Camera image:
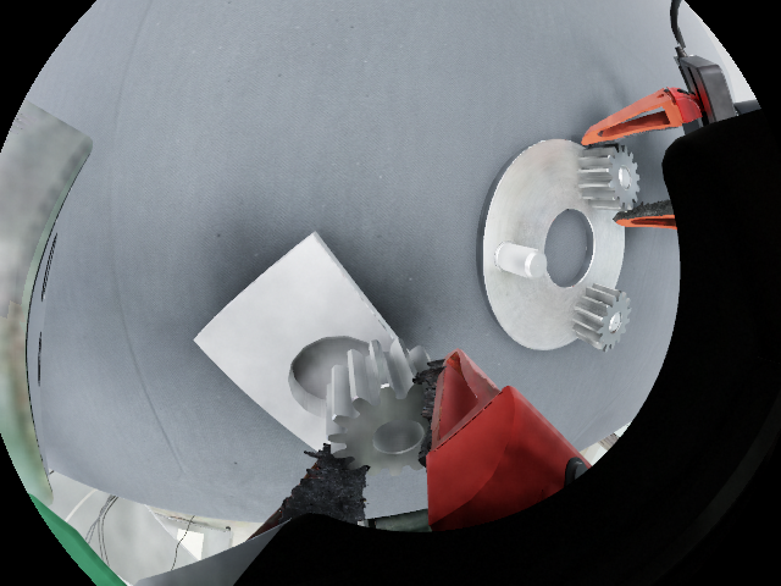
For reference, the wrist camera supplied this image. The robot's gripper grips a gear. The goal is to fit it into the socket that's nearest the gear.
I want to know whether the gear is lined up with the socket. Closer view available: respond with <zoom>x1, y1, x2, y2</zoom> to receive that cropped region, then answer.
<zoom>270, 190, 530, 450</zoom>
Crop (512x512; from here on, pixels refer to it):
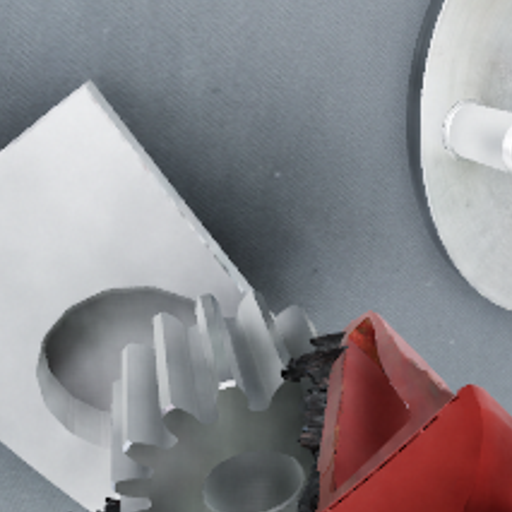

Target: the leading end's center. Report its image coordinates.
[227, 388]

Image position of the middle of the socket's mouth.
[136, 376]

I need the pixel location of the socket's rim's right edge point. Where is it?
[233, 353]

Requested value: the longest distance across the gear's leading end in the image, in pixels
224

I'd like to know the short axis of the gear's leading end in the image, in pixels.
173

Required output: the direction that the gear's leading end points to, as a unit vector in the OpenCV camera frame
[-0.17, -0.33, 0.93]

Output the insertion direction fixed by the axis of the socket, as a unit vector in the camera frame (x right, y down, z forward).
[-0.23, -0.27, 0.94]

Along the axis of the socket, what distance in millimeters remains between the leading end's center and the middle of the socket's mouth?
19 mm

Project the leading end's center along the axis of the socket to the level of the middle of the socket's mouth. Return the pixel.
[208, 339]

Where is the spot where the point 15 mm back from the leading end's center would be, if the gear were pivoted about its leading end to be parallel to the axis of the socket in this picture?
[247, 438]

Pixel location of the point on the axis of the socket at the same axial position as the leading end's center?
[143, 430]

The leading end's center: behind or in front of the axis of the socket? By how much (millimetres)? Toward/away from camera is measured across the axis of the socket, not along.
5 mm in front

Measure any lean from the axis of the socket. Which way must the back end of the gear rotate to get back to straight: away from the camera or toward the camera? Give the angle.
Toward the camera, 3°

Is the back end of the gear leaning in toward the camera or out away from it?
away
